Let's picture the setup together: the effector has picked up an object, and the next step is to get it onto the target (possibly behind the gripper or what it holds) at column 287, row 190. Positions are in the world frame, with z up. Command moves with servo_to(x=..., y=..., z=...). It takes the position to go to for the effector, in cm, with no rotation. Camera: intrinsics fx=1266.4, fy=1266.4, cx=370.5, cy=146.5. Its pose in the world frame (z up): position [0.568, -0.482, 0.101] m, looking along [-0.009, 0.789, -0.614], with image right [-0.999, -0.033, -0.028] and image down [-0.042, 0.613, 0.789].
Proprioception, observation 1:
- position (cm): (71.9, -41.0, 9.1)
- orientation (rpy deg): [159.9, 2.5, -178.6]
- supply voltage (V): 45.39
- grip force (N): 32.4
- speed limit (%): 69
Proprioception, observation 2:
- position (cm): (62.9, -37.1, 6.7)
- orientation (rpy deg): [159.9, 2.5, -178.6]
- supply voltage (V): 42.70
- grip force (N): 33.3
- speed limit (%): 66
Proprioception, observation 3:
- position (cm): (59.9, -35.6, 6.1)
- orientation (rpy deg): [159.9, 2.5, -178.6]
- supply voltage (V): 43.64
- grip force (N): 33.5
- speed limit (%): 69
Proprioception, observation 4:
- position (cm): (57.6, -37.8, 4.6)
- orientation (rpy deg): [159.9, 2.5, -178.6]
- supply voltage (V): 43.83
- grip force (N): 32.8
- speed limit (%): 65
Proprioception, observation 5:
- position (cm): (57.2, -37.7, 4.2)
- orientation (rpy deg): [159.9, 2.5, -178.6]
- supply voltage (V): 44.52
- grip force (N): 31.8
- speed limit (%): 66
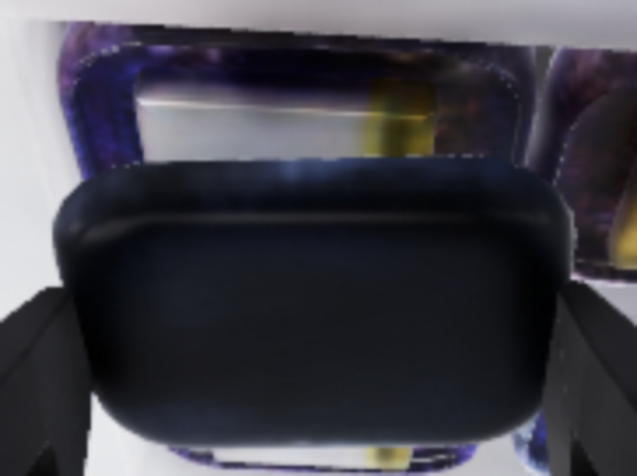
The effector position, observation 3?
(59.9, -35.6, 6.1)
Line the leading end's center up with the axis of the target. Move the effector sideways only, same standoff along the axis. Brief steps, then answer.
Now at (57.2, -37.7, 4.2)
Move by (0.4, 0.3, 0.0)
x: 57.2 + 0.4 = 57.6
y: -37.7 + 0.3 = -37.4
z: 4.2 + 0.0 = 4.2
=> servo_to(x=57.6, y=-37.4, z=4.2)
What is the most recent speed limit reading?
66%
